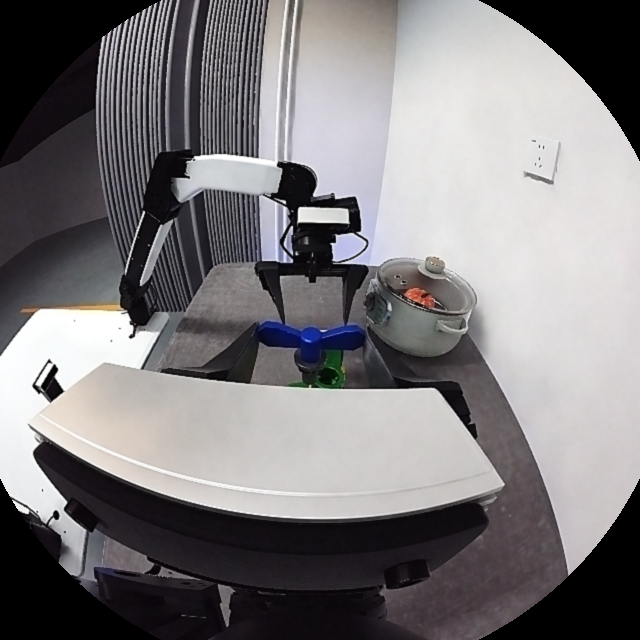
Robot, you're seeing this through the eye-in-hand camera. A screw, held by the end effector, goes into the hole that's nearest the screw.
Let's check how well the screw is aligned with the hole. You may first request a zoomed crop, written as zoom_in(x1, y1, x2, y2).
zoom_in(240, 330, 350, 440)
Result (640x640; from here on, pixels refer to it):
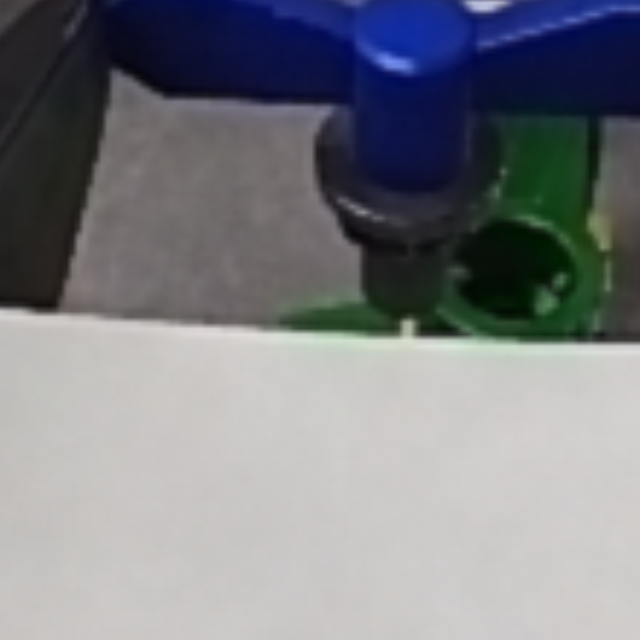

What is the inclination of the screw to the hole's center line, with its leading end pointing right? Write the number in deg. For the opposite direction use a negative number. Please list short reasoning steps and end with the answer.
Leading end at (403,290)
50 mm back along its center line: (415,36)
If it were straight, that would be at (415,30)
The difference has a component of 0.1 px right
At about 8.61 px/mm, that's 0.1 / 8.61 = 0.0 mm
Its back end leans asin(0.0 / 50) = 0° that way
=> 0

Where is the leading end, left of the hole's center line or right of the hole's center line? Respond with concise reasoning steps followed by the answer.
Leading end at (403,290), hole at (512,265)
Gap along the axis ≈ 15.6 mm
Pushed straight in, it lands at (400,353)
Its miss has a component of 103.3 px left
Scale that way ≈ 6.53 px/mm
Offset = 103.3 / 6.53 = 15.8 mm
=> Left

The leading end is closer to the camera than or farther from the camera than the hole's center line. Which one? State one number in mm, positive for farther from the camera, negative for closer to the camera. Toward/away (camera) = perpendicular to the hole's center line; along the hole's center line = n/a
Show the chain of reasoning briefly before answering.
Leading end at (403,290), hole at (512,265)
Gap along the axis ≈ 15.6 mm
Pushed straight in, it lands at (400,353)
Its miss has a component of 97.8 px closer to the camera
Scale that way ≈ 5.19 px/mm
Offset = 97.8 / 5.19 = 18.8 mm
=> -18.8

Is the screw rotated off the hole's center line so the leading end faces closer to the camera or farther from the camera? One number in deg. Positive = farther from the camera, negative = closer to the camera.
1

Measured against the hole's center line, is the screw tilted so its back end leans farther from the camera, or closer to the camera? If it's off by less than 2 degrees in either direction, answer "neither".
neither

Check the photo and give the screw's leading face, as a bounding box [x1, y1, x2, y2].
[361, 257, 445, 325]

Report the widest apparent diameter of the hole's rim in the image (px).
126

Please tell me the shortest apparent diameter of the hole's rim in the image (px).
98

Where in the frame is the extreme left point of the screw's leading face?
(361,286)

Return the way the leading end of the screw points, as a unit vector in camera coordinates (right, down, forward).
[-0.06, 0.76, 0.64]
